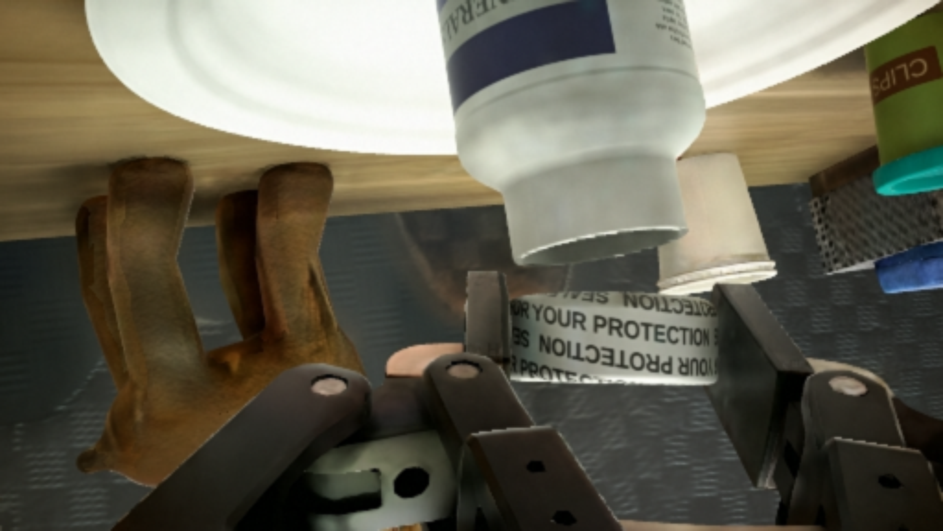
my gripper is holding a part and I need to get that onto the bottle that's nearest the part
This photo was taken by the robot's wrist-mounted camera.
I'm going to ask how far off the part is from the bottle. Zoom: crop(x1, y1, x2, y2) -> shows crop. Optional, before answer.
crop(420, 150, 750, 480)
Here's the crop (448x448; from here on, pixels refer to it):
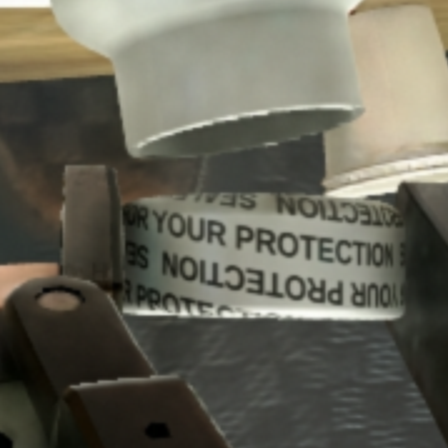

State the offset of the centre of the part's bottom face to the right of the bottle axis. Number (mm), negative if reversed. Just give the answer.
0

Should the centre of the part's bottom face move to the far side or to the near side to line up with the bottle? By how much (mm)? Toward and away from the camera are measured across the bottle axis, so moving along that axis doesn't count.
Hard to tell from this view: somewhere between 12 mm to the near side and 1 mm to the near side. I'd look again from closer, or from another side.

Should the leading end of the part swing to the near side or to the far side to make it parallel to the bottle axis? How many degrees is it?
0°

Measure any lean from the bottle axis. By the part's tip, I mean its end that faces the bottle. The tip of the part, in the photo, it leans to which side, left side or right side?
right

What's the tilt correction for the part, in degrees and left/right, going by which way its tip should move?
10° left

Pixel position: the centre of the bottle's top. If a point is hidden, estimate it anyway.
(245, 134)

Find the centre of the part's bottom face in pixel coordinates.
(256, 205)

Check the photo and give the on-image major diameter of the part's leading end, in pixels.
284 px

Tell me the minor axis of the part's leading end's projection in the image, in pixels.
23 px

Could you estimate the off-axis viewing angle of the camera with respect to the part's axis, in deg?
85°

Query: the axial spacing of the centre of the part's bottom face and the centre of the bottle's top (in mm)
9 mm

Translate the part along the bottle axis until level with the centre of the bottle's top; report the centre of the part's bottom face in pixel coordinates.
(245, 140)
